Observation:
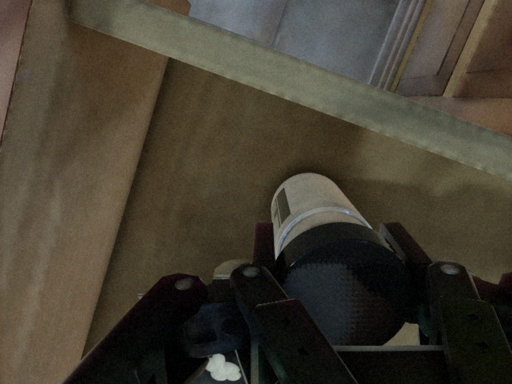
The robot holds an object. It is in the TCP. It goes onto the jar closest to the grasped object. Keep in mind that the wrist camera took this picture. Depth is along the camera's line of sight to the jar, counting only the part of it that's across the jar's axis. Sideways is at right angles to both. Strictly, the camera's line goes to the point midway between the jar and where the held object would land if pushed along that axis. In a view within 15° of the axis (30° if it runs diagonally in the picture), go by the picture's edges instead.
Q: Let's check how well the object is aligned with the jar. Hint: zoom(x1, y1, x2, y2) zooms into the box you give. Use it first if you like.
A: zoom(220, 154, 450, 384)
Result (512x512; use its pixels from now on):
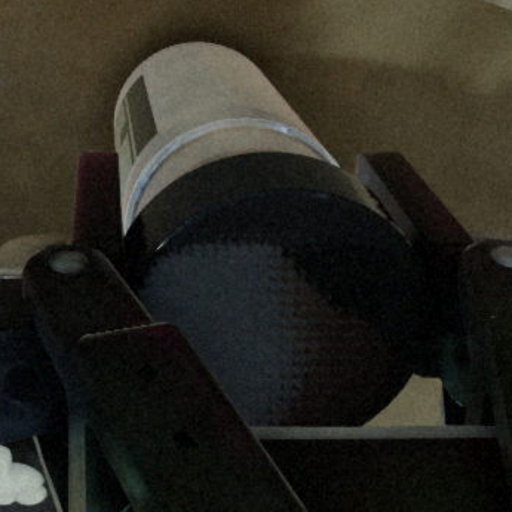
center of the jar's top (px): (252, 260)
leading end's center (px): (257, 283)
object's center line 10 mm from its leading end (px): (271, 322)
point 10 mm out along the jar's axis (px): (262, 286)
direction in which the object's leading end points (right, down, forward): [-0.03, -0.35, 0.94]
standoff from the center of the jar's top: 15 mm
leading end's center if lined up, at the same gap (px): (268, 300)
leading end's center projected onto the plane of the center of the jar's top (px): (242, 245)
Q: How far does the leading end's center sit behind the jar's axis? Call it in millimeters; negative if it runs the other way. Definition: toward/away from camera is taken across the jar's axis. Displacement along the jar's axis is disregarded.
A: -3
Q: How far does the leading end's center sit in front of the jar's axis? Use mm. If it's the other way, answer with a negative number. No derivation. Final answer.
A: 3
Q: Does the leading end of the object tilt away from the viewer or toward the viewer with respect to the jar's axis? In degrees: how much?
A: toward, 8 degrees
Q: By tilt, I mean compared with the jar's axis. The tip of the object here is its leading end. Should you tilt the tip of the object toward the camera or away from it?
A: away
